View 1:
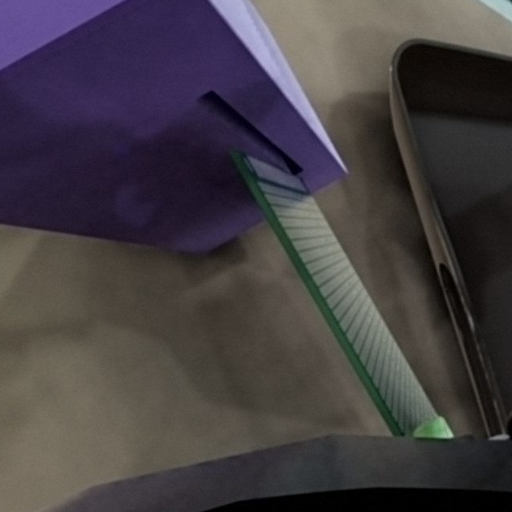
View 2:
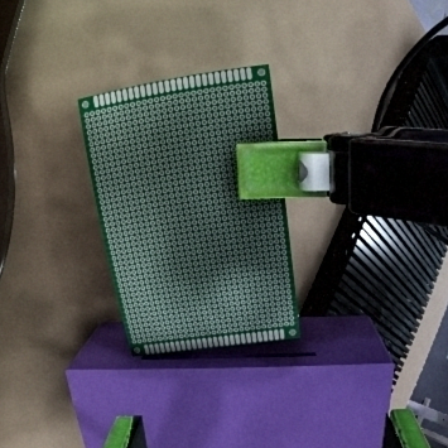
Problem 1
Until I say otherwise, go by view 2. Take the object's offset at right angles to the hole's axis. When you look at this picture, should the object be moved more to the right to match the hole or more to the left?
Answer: right

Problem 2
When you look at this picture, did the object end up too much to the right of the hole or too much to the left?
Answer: left

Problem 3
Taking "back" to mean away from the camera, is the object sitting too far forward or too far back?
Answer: too far back

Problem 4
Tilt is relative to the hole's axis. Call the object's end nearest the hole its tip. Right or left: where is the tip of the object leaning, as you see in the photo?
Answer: right

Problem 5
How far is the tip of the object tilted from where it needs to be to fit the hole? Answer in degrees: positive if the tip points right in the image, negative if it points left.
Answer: +6°
